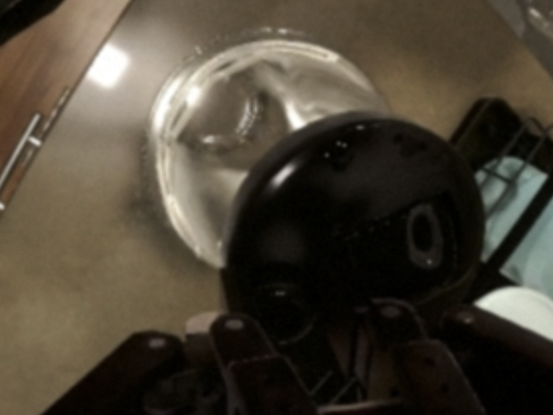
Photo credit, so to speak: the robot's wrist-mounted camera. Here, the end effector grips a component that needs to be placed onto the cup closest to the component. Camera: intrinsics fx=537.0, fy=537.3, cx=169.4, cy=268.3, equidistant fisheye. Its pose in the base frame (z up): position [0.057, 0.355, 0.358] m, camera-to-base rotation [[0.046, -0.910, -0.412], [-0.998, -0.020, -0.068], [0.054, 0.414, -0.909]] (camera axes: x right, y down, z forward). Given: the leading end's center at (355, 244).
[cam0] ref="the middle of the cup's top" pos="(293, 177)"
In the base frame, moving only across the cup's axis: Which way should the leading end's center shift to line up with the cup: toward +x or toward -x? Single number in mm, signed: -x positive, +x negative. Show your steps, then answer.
Move to the right ≈ -22.1 mm, along [0.05, -1.00, 0.00]
Move toward the bottom of the picture ≈ -21.8 mm, along [-1.00, -0.05, 0.00]
x: -22.1 × 0.05 + -21.8 × -1.0 = 20.7 mm
So: -20.7
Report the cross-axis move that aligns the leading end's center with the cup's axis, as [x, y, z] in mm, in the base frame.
[20.8, 23.1, 0.0]
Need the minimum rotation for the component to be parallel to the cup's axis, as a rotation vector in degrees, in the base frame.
[0, 4, 0]
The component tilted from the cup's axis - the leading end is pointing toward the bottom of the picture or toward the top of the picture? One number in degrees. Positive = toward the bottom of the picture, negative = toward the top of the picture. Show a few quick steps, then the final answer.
Leading end at (355, 244)
20 mm back along its center line: (375, 271)
If it were straight, that would be at (376, 267)
The difference has a component of 4.0 px toward the bottom of the picture
At about 2.84 px/mm, that's 4.0 / 2.84 = 1.4 mm
Its back end leans asin(1.4 / 20) = 4° that way, so its leading end points toward the top of the picture
So: -4
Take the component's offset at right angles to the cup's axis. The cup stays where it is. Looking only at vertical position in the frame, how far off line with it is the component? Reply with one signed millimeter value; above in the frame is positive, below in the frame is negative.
-21.8 mm
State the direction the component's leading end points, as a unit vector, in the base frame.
[0.07, 0.00, -1.00]
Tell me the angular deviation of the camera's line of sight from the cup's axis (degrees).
22
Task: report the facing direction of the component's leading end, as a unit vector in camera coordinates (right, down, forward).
[-0.05, -0.48, 0.88]
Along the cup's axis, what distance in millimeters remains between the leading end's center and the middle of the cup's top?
9.9 mm
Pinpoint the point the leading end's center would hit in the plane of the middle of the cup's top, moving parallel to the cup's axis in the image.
(345, 234)
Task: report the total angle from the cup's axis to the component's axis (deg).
4
